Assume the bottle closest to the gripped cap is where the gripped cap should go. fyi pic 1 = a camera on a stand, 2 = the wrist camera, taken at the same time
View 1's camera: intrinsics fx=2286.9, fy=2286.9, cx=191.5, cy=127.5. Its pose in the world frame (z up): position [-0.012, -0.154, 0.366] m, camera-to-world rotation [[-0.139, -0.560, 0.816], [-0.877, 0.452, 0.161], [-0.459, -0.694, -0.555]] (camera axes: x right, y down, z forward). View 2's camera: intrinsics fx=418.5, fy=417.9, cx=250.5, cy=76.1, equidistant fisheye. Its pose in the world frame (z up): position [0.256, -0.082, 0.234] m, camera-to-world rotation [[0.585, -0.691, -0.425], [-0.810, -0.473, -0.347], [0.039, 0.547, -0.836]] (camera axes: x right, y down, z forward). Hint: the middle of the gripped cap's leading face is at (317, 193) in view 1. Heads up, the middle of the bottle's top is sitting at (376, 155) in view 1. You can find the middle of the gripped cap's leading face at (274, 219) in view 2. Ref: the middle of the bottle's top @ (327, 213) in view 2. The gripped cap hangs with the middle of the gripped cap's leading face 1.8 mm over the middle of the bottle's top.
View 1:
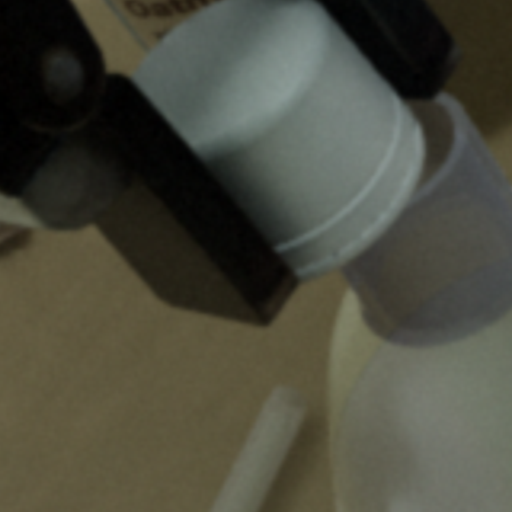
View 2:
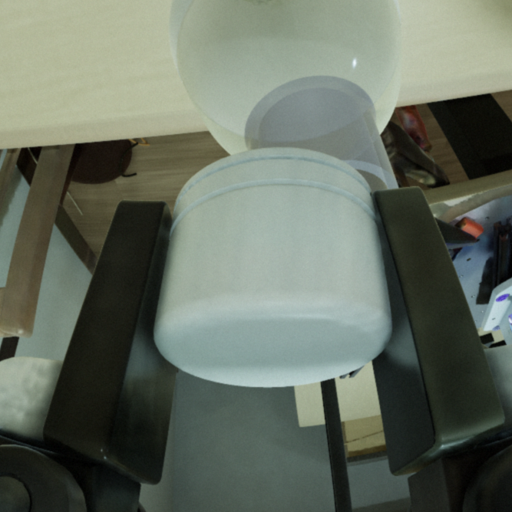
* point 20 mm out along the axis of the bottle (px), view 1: (308, 42)
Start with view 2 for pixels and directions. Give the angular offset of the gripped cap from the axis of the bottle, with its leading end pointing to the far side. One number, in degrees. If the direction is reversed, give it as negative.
3
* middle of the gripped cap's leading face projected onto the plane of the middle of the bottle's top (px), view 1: (323, 202)
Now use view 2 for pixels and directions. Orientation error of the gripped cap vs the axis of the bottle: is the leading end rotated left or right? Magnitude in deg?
right, 3°
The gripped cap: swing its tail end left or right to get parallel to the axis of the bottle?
right
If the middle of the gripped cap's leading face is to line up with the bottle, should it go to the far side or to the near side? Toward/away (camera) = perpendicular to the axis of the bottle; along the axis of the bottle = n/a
far side
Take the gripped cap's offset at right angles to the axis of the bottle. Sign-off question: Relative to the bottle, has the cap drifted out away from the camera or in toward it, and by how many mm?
In toward the camera, 3.3 mm
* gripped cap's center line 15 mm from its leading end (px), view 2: (276, 302)
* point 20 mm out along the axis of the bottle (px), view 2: (349, 323)
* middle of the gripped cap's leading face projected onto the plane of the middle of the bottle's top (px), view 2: (273, 210)
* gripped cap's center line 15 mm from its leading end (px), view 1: (257, 113)
